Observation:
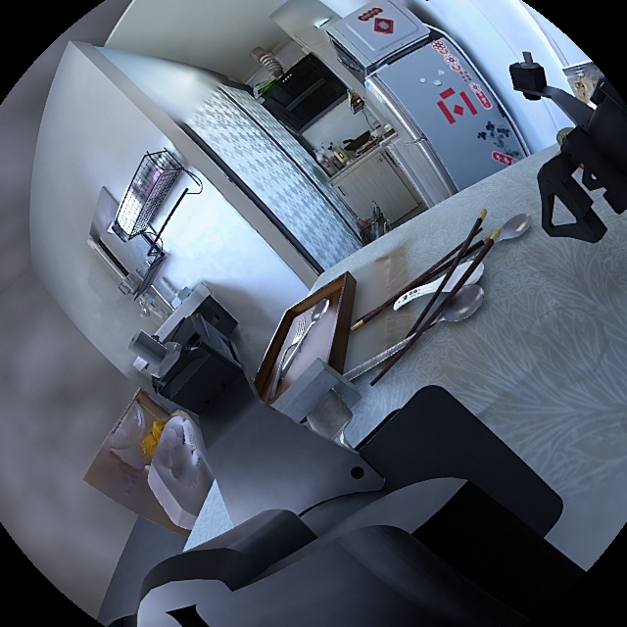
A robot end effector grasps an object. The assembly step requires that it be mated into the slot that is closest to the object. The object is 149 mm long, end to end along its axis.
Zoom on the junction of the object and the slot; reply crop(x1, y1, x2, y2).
crop(250, 340, 400, 490)
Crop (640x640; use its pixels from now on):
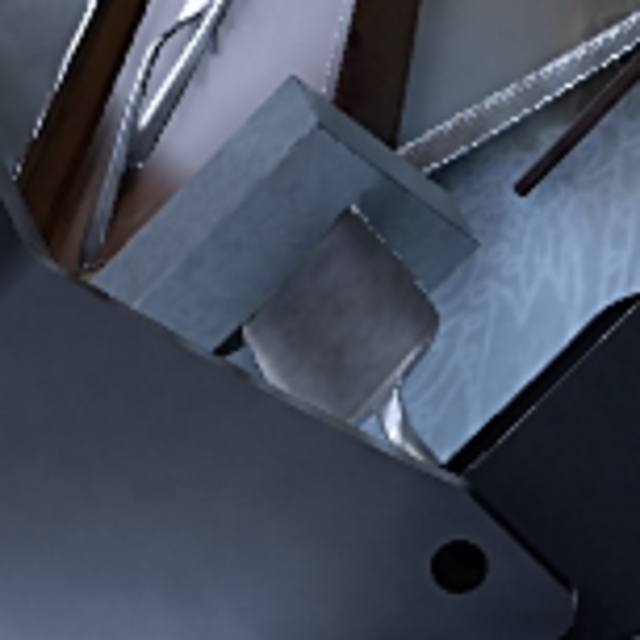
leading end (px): [296, 267]
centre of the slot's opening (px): [271, 307]
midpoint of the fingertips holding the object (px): [581, 635]
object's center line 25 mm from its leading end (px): [337, 326]
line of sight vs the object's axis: 37°
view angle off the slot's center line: 40°
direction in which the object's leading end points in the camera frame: [-0.33, -0.19, 0.93]
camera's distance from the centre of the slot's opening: 26.6 cm
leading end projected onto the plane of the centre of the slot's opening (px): [290, 253]
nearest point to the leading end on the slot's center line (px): [277, 322]
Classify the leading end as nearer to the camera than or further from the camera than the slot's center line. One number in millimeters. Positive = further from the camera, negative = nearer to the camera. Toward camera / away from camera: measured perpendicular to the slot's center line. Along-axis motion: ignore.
-13
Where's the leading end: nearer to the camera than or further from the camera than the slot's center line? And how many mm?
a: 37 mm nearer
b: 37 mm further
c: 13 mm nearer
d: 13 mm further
c
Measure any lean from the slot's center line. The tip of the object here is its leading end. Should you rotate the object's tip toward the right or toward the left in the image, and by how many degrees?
Toward the right, 8°
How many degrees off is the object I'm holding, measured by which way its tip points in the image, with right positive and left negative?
-8°
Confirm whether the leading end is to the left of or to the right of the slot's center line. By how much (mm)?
8 mm right
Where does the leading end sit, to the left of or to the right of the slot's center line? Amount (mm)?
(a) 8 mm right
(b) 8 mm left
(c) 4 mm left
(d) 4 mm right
a
